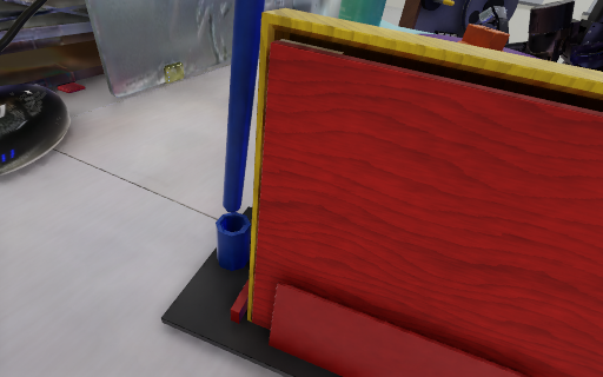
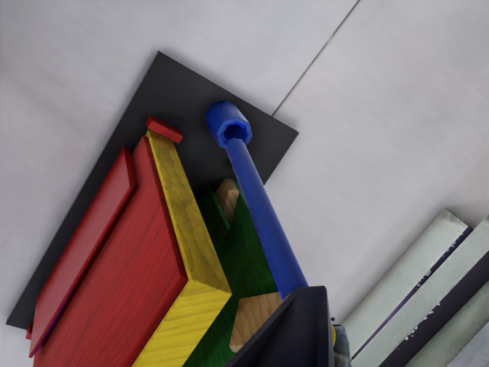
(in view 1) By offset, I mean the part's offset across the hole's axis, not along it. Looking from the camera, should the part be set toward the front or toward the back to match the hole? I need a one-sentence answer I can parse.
It should be set toward the back.
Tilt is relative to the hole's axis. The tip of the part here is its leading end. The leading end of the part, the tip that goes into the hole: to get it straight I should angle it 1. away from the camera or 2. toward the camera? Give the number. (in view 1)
2
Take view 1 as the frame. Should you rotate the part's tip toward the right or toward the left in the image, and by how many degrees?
Toward the right, 3.9°
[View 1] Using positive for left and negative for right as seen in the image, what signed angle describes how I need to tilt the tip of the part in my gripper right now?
-3.9°
